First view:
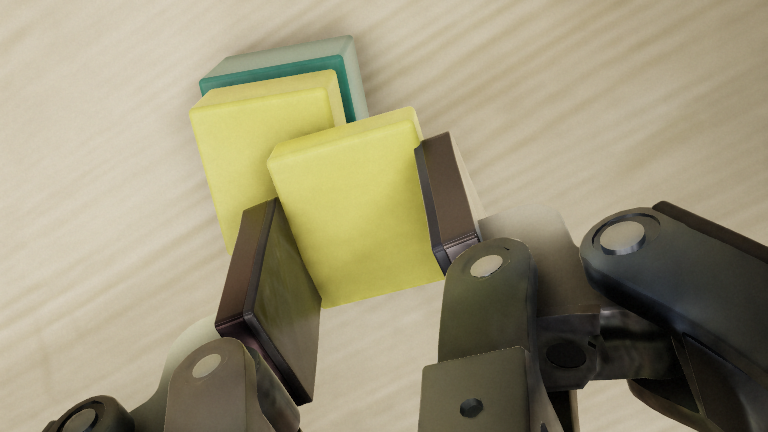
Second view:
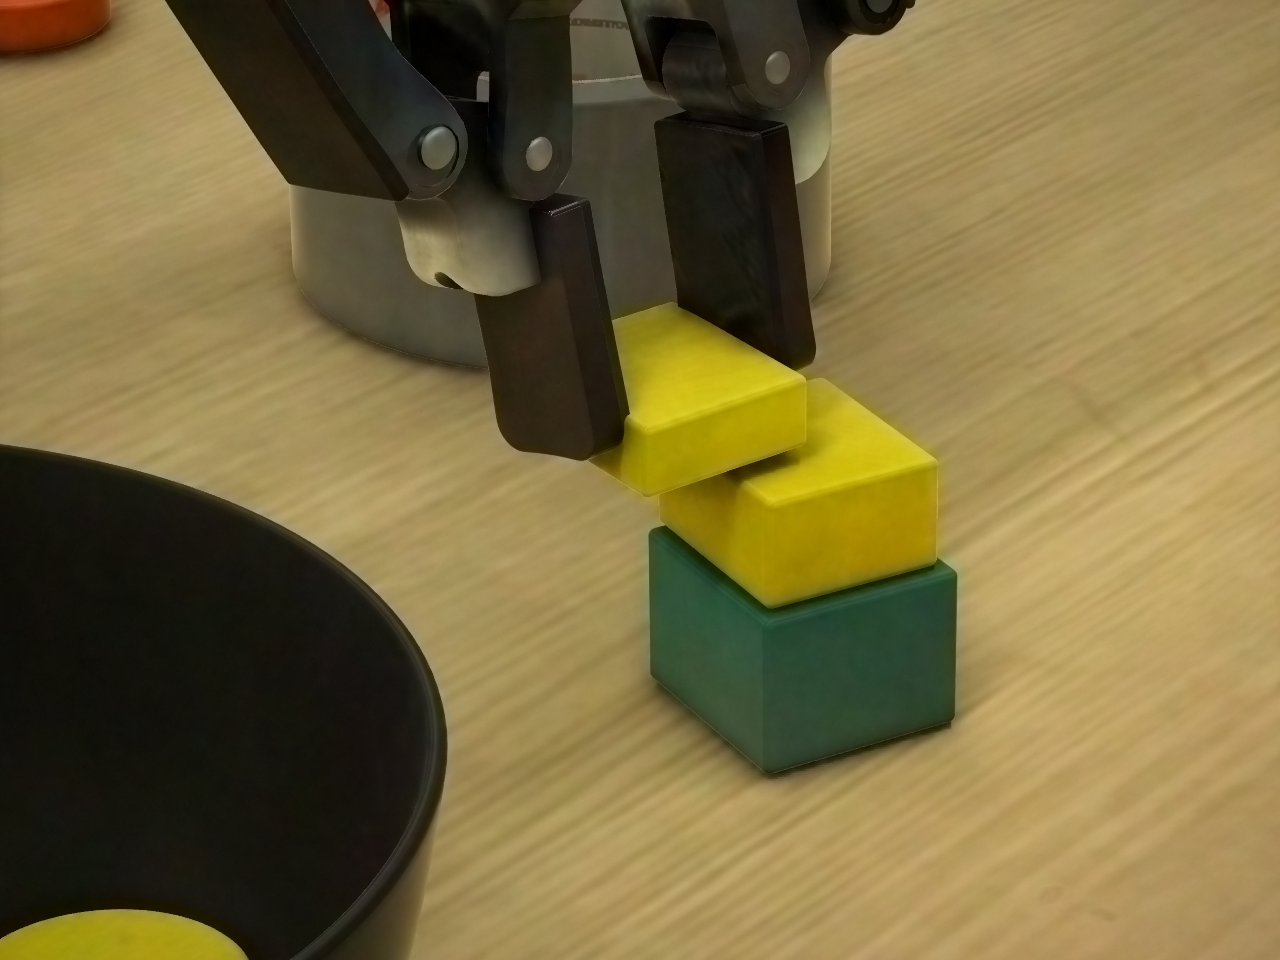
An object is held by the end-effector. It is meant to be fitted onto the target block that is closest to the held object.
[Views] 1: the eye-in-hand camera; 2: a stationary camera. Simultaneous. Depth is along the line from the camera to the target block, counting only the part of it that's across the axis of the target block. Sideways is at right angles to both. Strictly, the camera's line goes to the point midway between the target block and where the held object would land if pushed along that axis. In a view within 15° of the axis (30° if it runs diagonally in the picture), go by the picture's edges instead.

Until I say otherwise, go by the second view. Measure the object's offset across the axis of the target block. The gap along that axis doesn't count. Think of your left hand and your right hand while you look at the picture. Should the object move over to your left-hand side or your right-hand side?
It should move over to the right-hand side.

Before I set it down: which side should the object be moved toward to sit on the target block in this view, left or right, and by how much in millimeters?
Right, 19.1 millimeters

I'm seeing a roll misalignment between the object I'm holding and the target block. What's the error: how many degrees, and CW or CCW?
7° CCW

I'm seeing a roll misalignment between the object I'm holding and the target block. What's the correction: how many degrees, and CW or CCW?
7° CW

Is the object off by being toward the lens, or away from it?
Toward the lens, 2.9 mm.

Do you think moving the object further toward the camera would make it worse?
Yes

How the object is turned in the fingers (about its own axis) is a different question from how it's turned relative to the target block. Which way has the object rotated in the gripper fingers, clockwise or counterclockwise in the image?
Clockwise
